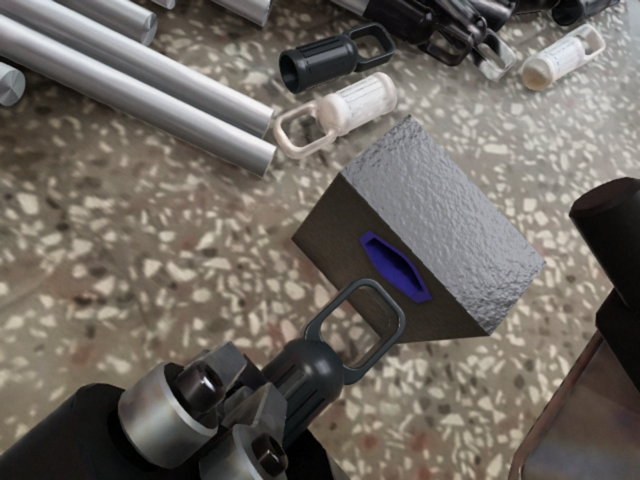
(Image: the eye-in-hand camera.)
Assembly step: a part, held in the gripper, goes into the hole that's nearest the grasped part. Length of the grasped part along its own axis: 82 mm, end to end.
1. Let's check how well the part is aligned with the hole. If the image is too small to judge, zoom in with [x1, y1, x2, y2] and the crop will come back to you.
[210, 170, 520, 480]
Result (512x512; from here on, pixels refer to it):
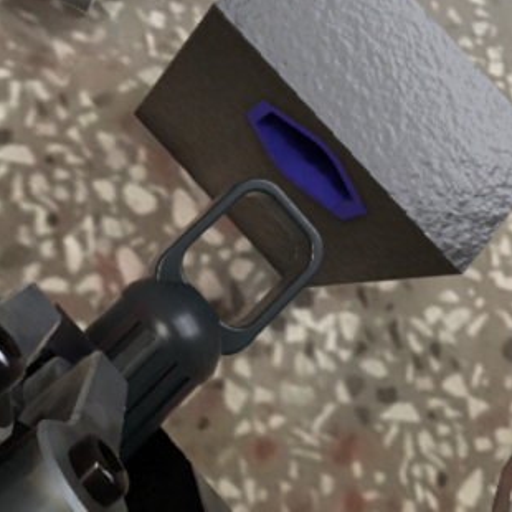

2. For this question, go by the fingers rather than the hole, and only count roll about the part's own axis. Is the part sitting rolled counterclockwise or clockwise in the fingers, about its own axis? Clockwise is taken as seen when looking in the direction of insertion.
Counterclockwise

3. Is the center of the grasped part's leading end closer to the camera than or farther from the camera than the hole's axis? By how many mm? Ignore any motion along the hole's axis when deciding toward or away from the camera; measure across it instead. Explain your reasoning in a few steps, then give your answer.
Leading end at [291, 209], hole at [303, 161]
Gap along the axis ≈ 17.0 mm
Pushed straight in, it lands at [334, 164]
Its miss has a component of 18.8 px closer to the camera
Scale that way ≈ 1.76 px/mm
Offset = 18.8 / 1.76 = 10.7 mm
So: 10.7 mm closer

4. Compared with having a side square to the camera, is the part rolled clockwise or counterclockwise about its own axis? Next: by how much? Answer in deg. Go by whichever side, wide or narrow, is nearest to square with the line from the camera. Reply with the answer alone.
11° clockwise

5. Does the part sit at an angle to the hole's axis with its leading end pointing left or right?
Right

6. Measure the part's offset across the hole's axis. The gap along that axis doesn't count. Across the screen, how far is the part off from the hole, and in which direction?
6.1 mm to the right

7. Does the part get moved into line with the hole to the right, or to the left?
left

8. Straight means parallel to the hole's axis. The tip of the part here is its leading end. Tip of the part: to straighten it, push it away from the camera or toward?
Away

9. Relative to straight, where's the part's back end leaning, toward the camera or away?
It's leaning away from the camera.
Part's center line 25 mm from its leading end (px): [218, 281]
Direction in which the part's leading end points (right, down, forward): [0.72, -0.62, 0.30]
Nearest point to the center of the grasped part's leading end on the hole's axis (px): [262, 204]
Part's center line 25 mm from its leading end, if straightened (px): [221, 282]
